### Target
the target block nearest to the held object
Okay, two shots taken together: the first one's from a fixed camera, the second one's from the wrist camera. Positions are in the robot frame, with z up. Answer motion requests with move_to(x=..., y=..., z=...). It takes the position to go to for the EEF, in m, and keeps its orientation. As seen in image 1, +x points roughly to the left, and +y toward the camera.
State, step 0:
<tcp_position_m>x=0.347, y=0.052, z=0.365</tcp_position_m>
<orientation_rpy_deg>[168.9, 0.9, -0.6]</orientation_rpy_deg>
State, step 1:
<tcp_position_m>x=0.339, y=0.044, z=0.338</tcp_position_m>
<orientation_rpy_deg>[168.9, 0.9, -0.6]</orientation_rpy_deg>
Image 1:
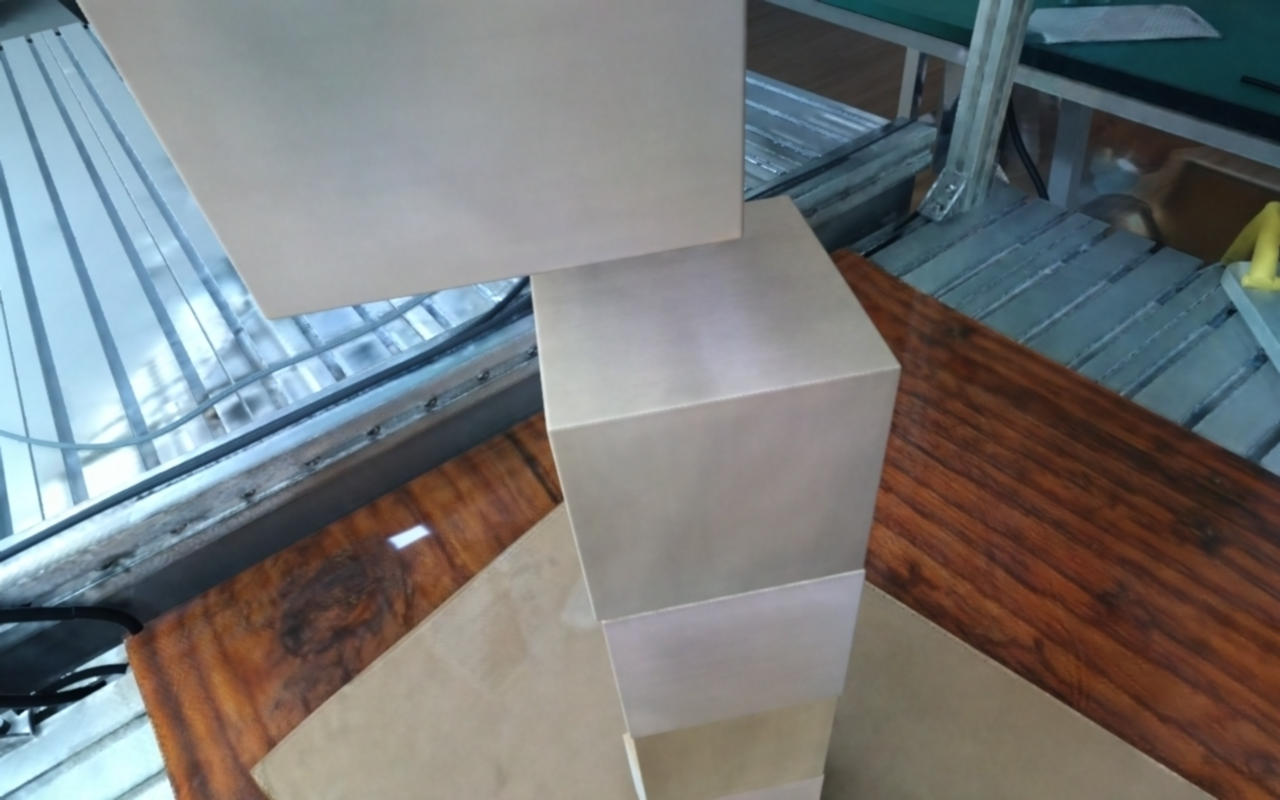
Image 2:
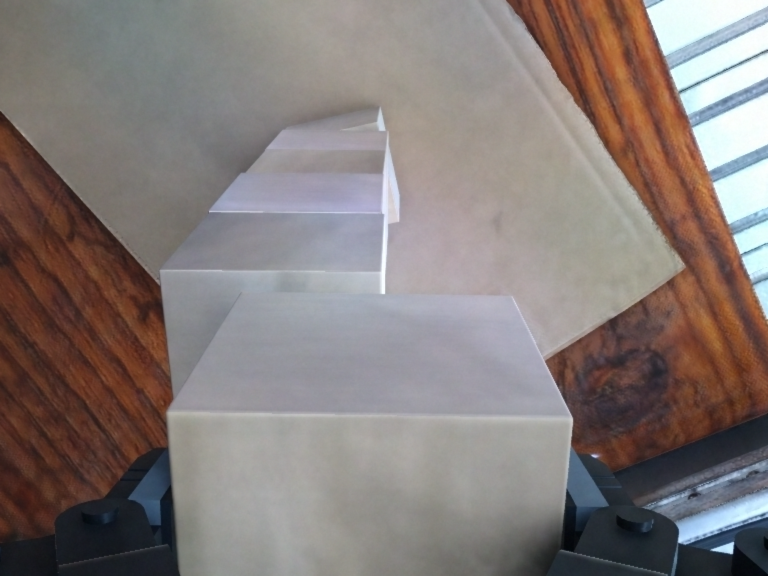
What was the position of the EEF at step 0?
x=0.347, y=0.052, z=0.365

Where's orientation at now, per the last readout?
[168.9, 0.9, -0.6]

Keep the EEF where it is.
move_to(x=0.339, y=0.044, z=0.338)

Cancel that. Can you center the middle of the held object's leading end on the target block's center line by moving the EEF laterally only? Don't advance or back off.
move_to(x=0.310, y=0.037, z=0.338)
